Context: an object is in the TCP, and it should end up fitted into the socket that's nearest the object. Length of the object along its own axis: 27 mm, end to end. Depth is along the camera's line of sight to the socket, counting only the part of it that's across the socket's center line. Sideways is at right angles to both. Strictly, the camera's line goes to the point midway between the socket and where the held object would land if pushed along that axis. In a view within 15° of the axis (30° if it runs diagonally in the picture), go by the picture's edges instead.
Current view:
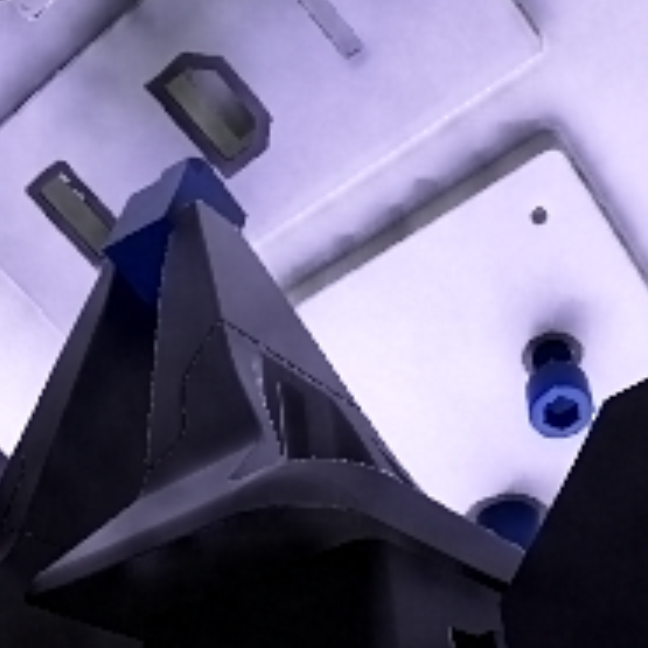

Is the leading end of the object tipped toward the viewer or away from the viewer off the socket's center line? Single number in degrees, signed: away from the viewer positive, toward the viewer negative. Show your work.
If it were straight, the object would be seen about 28° from end-on
It's seen about 32° from end-on
Its rear end leans 32 - 28 = 4° away from the viewer, so its leading end points toward the viewer
Final answer: -4
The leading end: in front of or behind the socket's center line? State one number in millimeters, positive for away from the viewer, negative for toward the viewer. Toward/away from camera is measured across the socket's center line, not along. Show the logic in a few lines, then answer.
Leading end at (208, 197), socket at (214, 110)
Gap along the axis ≈ 14.7 mm
Pushed straight in, it lands at (225, 164)
Its miss has a component of 42.2 px away from the viewer
Scale that way ≈ 4.92 px/mm
Offset = 42.2 / 4.92 = 8.6 mm
Final answer: +8.6
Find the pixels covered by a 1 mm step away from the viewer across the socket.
5.0
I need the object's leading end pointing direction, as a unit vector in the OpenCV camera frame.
[0.19, -0.56, 0.81]
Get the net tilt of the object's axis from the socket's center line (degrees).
4
